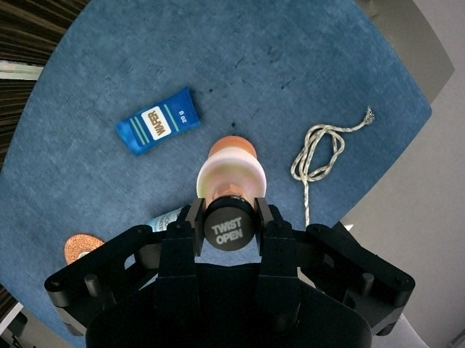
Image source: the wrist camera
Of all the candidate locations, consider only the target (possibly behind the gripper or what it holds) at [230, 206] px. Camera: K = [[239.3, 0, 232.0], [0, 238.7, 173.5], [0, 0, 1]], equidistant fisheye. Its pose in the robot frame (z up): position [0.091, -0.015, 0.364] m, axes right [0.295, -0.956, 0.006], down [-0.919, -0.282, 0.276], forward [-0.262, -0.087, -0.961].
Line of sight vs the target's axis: 24°
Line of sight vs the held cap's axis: 24°
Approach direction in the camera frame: [-0.01, -0.28, 0.96]
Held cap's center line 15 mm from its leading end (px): (229, 228)

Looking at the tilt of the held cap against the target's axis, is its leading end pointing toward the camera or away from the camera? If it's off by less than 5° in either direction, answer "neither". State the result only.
neither

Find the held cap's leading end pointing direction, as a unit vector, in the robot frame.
[-0.04, -0.02, -1.00]
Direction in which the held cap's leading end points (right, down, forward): [0.00, -0.23, 0.97]

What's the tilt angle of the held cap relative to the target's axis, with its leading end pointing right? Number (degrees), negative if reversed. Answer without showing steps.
1
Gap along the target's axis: 27 mm
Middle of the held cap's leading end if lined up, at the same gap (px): (230, 222)
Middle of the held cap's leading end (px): (230, 218)

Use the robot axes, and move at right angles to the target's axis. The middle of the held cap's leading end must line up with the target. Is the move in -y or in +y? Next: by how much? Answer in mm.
-y, 1 mm

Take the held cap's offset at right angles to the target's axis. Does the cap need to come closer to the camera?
No.

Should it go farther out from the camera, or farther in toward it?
Farther out from the camera, 3 mm.
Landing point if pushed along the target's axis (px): (230, 202)

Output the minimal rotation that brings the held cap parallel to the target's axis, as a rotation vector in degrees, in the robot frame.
[1, -2, 0]
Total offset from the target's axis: 3 mm
